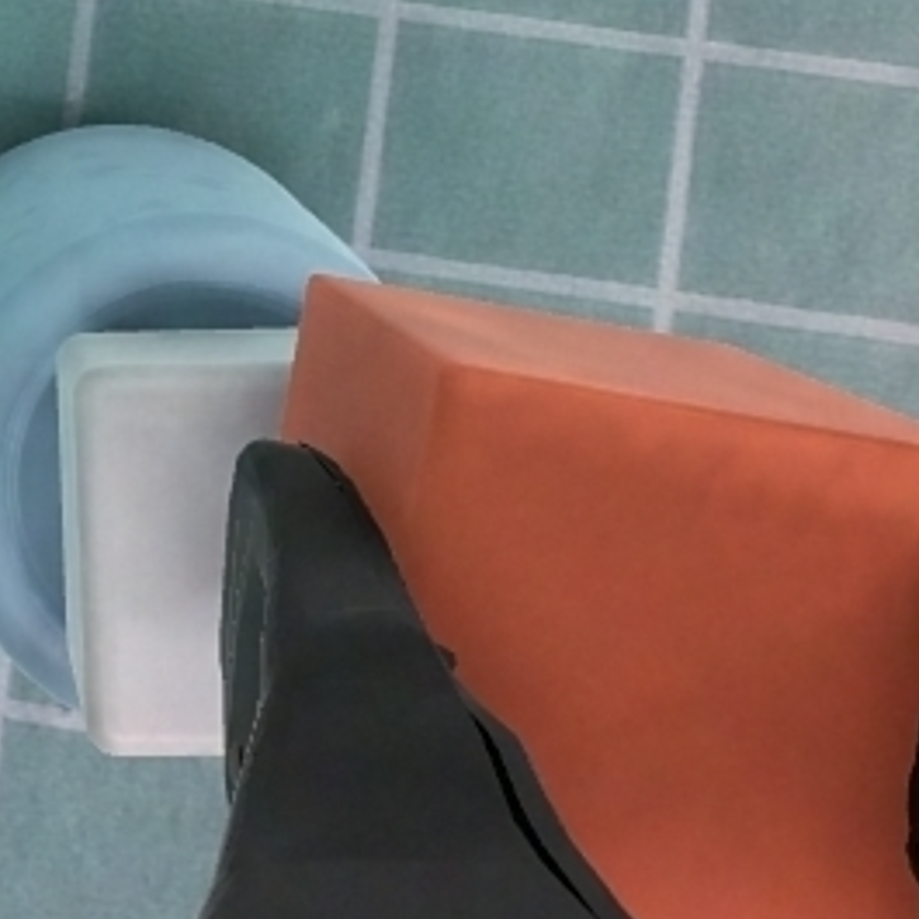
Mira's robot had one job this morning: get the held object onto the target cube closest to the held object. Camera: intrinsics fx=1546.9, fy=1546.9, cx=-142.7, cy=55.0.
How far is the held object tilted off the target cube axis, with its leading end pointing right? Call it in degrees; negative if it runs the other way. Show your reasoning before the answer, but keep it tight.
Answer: Leading end at x=480, y=514
30 mm back along its center line: x=647, y=666
If it were straight, that would be at x=641, y=634
The difference has a component of 5.9 px right
At about 16.29 px/mm, that's 5.9 / 16.29 = 0.4 mm
Its rear end leans asin(0.4 / 30) = 1° that way, so its leading end points left
=> -1

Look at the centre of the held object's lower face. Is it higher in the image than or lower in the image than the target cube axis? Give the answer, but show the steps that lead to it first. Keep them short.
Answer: Leading end at x=480, y=514, target cube at x=274, y=565
Gap along the axis ≈ 6.7 mm
Pushed straight on, it lands at x=453, y=495
Its miss has a component of 72.8 px up in the image
Scale that way ≈ 11.63 px/mm
Offset = 72.8 / 11.63 = 6.3 mm
=> higher

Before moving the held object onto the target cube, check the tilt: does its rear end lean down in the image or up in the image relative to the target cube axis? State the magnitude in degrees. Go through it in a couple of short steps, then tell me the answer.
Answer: Leading end at x=480, y=514
30 mm back along its center line: x=647, y=666
If it were straight, that would be at x=641, y=634
The difference has a component of 32.8 px down in the image
At about 16.09 px/mm, that's 32.8 / 16.09 = 2.0 mm
Its rear end leans asin(2.0 / 30) = 4° that way, so its leading end points up in the image
=> 4° down

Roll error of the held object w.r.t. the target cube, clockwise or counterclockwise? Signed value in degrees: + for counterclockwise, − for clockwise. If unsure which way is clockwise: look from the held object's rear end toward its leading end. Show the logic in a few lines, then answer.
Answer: Across its leading end, its midline runs from x=441, y=720 to x=518, y=306
Matched to the target cube, that would run from x=485, y=724 to x=474, y=303
So it's rolled about 12° clockwise
=> -12

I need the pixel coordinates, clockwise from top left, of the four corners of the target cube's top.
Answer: x=80, y=376, x=455, y=368, x=474, y=758, x=94, y=761

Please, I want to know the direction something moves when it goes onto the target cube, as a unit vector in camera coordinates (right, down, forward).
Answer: [0.06, 0.04, 1.00]

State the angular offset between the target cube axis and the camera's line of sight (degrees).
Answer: 19

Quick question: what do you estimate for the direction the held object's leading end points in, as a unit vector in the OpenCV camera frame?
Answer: [0.05, -0.02, 1.00]

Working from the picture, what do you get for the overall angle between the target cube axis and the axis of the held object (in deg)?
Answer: 4
